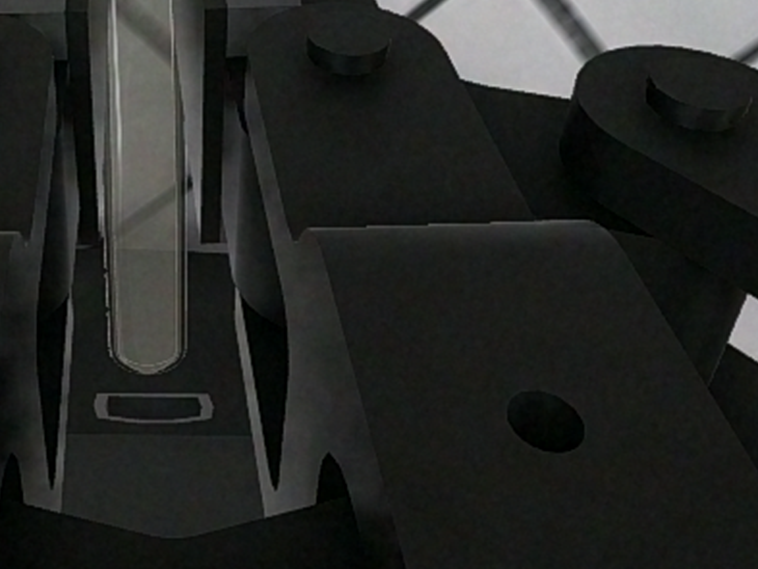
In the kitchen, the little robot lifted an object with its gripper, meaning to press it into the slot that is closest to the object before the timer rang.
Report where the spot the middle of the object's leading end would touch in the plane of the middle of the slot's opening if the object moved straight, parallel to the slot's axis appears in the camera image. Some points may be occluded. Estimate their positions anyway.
(148, 398)

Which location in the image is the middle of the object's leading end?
(148, 373)

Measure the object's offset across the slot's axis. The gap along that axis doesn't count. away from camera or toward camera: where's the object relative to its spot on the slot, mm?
away from camera, 1.8 mm

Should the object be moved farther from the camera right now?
No

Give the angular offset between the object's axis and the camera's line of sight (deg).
42

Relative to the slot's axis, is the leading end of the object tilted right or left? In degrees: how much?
1° right

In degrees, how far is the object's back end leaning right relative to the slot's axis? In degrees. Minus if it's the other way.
-1

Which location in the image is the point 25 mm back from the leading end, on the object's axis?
(144, 236)

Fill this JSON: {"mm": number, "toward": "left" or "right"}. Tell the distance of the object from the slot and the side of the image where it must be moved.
{"mm": 0.7, "toward": "right"}

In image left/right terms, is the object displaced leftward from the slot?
Yes

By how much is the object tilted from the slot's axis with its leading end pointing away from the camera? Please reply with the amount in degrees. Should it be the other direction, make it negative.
5

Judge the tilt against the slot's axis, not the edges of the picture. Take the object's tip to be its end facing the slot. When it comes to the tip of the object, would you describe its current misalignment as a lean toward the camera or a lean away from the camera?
Away

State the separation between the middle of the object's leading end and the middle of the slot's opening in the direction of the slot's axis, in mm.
4.6
